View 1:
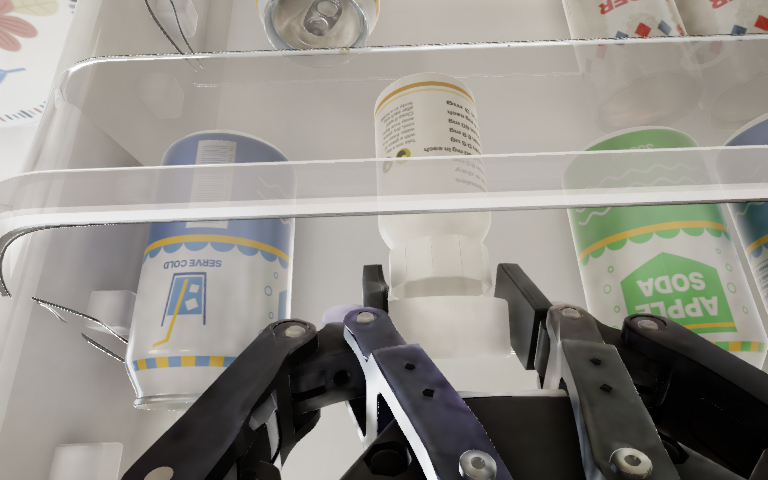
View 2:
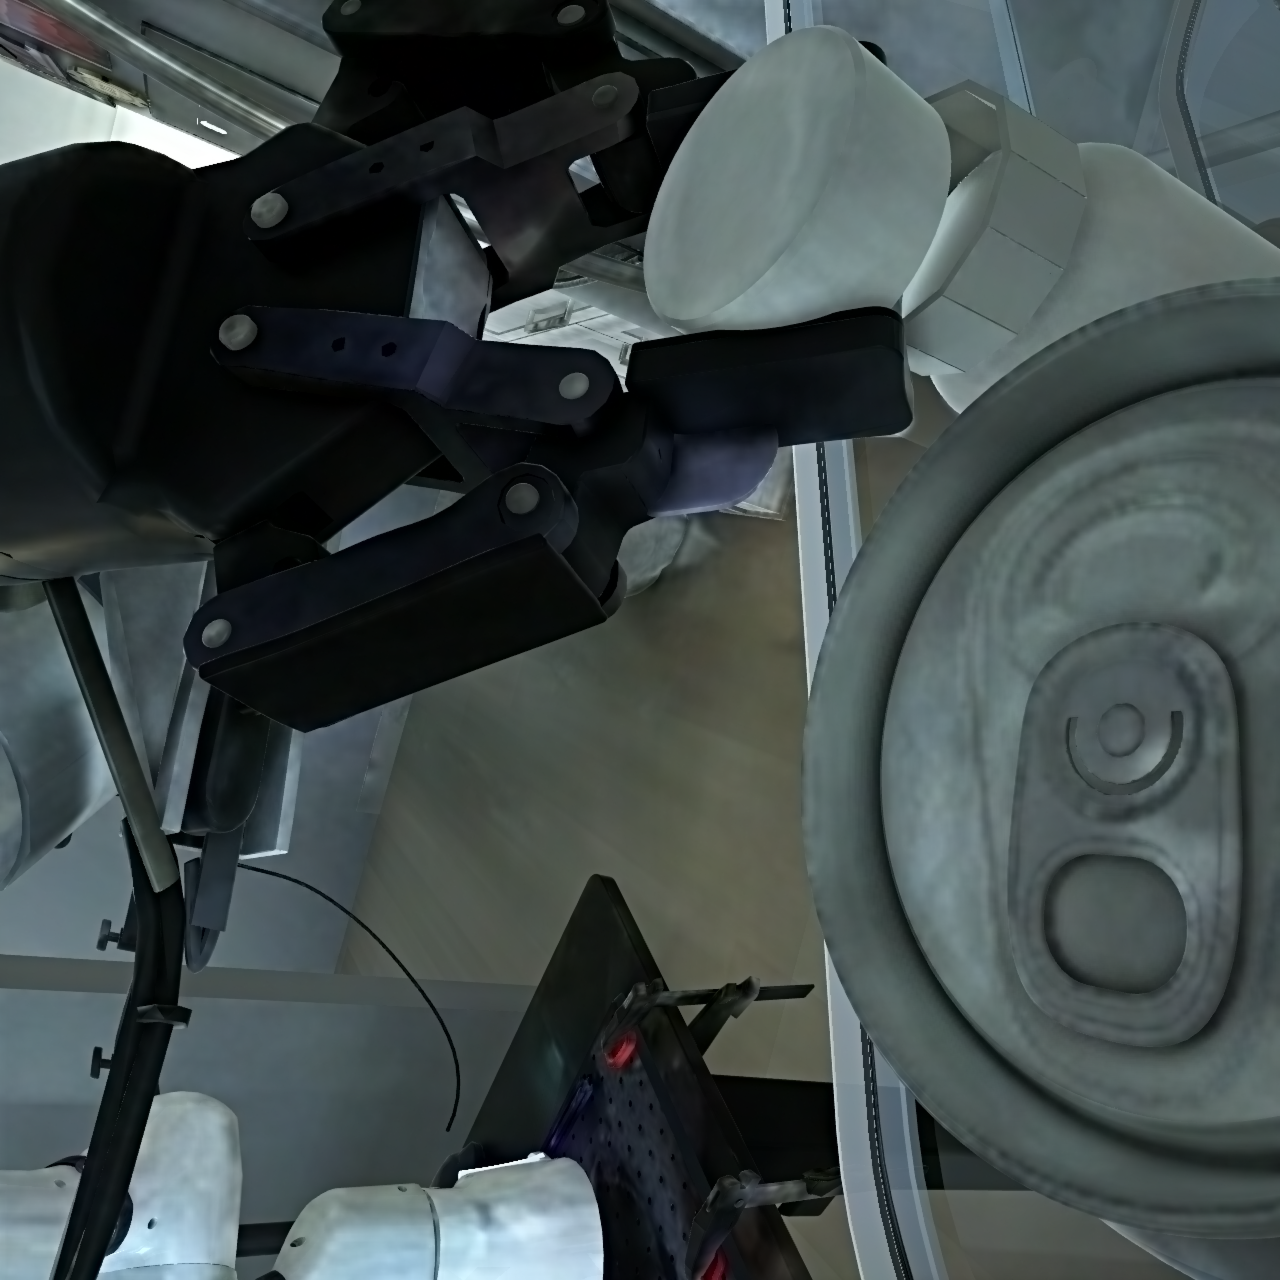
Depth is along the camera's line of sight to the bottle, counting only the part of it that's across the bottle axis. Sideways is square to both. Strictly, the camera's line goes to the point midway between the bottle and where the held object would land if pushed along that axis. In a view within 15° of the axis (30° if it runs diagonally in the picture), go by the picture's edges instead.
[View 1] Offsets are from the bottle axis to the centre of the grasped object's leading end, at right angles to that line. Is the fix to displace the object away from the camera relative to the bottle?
Yes
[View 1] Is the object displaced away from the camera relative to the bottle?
No
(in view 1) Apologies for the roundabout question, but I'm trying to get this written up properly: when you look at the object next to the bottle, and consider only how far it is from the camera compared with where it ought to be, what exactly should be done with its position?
Move it farther from the camera
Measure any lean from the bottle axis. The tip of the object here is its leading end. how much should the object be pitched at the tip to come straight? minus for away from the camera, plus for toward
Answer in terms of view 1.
-8°
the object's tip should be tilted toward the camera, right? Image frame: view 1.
no
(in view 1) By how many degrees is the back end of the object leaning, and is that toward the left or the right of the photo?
2°, toward the left.
